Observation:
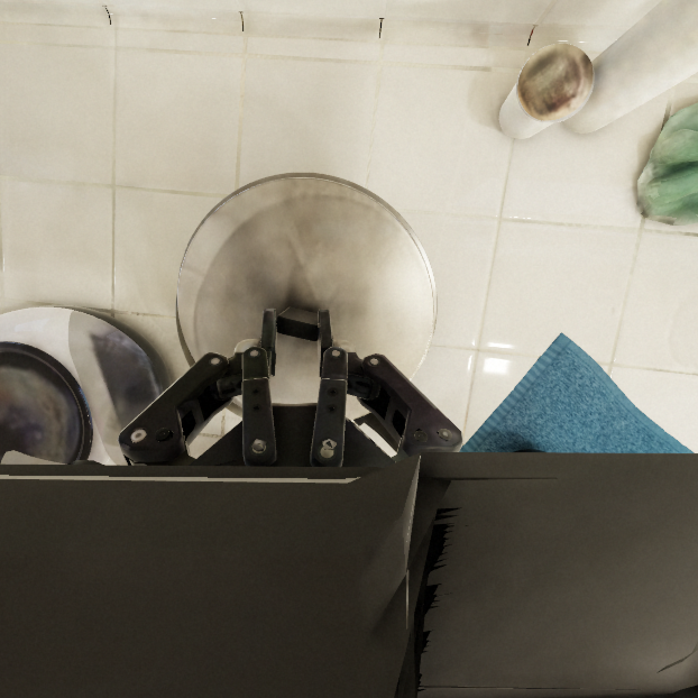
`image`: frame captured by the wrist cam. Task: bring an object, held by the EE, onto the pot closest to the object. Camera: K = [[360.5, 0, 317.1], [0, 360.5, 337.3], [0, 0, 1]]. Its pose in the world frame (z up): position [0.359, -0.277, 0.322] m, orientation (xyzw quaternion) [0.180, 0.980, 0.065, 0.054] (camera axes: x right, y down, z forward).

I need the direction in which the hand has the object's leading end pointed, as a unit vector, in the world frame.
[-0.05, -0.16, -0.98]
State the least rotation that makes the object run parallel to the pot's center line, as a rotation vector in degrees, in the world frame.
[9, -3, 0]
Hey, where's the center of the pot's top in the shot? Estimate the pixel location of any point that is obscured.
(288, 318)
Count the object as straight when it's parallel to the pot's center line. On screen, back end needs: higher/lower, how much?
Higher, 10°
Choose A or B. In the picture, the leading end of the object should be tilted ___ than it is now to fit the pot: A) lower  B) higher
A
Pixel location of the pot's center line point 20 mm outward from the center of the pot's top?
(283, 320)
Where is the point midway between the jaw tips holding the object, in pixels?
(296, 321)
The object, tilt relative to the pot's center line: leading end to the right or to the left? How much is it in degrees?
0°
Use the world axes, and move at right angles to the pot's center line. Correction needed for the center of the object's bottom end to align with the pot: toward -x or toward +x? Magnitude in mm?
15 mm +x
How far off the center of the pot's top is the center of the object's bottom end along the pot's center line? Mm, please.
Unclear when looking along the axis: roughly 14 to 42 mm. A look from the side would settle it.
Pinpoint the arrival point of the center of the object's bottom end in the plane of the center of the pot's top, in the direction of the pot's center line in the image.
(307, 311)
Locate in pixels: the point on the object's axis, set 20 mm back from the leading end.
(301, 321)
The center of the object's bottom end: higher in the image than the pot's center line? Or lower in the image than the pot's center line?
higher
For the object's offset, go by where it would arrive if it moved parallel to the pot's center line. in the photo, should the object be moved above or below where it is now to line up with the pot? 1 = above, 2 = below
2
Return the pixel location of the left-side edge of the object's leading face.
(178, 312)
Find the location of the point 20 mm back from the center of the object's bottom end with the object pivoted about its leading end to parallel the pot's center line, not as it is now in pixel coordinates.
(300, 315)
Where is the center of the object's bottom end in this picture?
(304, 313)
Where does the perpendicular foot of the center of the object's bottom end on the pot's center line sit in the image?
(284, 320)
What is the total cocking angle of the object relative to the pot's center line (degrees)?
10
